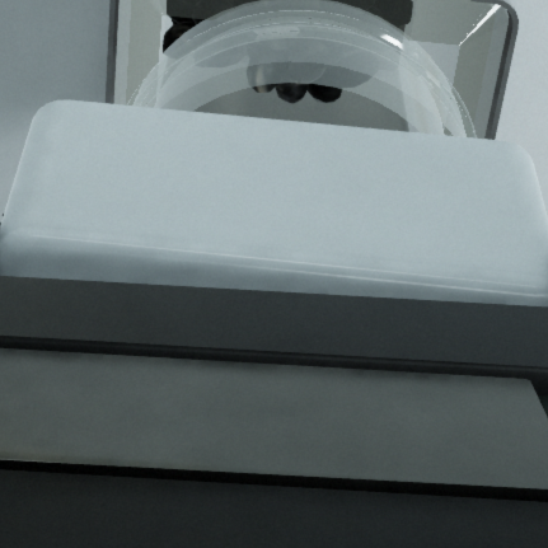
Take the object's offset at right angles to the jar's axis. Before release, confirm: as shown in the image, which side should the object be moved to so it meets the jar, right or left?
Right
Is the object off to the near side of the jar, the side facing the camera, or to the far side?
far
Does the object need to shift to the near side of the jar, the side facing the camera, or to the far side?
near
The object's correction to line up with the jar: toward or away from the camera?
Toward
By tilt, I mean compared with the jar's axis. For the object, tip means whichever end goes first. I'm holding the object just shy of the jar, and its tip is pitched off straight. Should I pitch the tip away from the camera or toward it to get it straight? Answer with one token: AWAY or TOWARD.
AWAY
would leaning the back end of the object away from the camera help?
no
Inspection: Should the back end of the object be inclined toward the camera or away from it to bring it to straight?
The back end should be inclined 9° toward the camera.
